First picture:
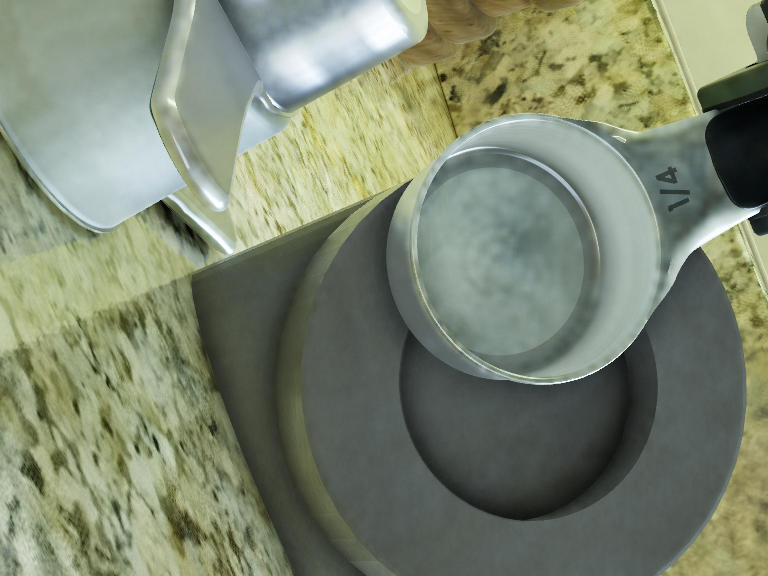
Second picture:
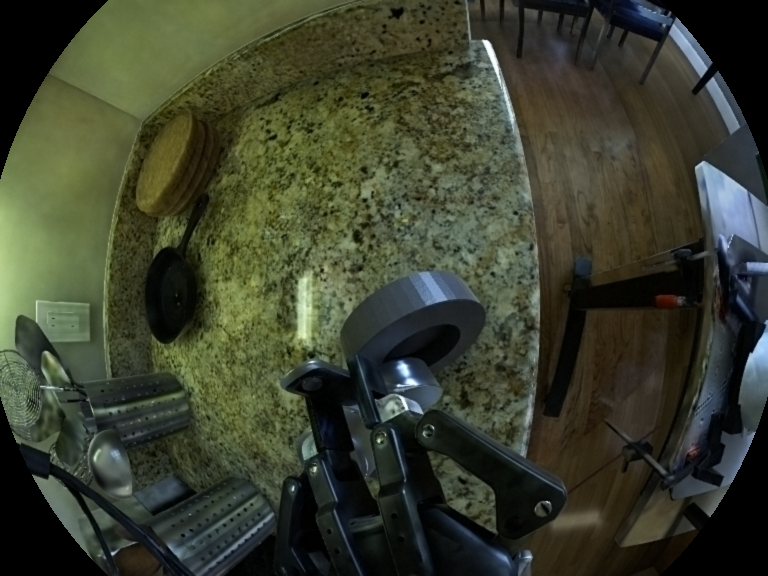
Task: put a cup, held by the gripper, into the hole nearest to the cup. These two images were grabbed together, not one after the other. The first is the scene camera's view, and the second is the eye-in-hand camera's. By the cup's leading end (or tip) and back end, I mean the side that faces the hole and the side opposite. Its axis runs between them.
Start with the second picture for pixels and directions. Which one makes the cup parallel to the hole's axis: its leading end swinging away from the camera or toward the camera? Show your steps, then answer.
Leading end at [391, 377]
10 mm back along its center line: [396, 389]
If it were straight, that would be at [396, 389]
The difference has a component of 0.3 px toward the camera
At about 0.47 px/mm, that's 0.3 / 0.47 = 0.6 mm
Its back end leans asin(0.6 / 10) = 3° that way, so its leading end points away from the camera
=> toward
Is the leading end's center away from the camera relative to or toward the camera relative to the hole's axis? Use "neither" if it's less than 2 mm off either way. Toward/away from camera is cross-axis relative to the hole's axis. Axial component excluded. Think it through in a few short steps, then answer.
The second picture: leading end at [391, 377], hole at [422, 352]
The first picture: leading end at [495, 261], hole at [530, 383]
Let g be the gap along the axis, d the offset away from the second picture's camera, and s the offset to the right in the second picture
s ≈ -28.2 mm
In the second picture it looks 6.1 mm out along the axis: 0.91 g + 0.41 d + 0.03 s = 6.1
In the first picture it looks -2.9 mm out along the axis: 0.34 g - 0.94 d - 0.06 s = -2.9
Solving: g = 4.7 mm, d = 6.6 mm
=> away
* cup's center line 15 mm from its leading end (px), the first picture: [520, 253]
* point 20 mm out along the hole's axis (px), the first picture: [560, 378]
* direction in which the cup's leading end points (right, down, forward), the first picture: [-0.33, 0.11, 0.94]
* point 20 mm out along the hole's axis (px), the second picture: [434, 375]
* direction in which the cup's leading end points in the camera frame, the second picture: [-0.33, -0.65, 0.68]
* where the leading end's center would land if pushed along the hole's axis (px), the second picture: [389, 372]
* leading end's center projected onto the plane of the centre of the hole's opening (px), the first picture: [489, 263]
